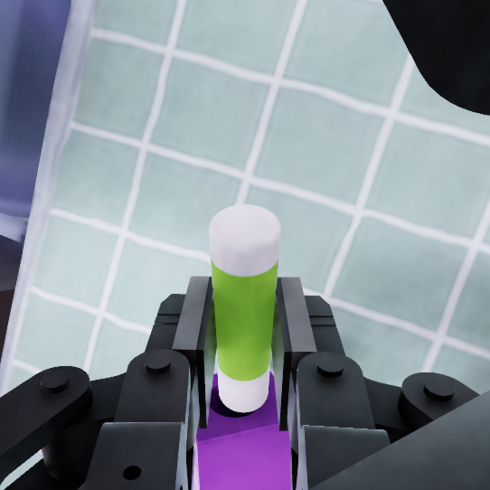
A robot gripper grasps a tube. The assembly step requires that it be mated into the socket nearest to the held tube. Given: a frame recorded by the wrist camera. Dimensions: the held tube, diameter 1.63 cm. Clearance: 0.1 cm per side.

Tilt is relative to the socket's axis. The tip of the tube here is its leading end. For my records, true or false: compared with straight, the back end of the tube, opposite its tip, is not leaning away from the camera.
True

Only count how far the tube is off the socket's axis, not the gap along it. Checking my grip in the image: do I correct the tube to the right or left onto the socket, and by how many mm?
Left, 3.0 mm

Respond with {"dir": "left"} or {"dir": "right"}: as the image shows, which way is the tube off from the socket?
{"dir": "right"}

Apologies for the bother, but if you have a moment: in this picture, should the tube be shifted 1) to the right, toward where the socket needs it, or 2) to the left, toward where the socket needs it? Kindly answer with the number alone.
2
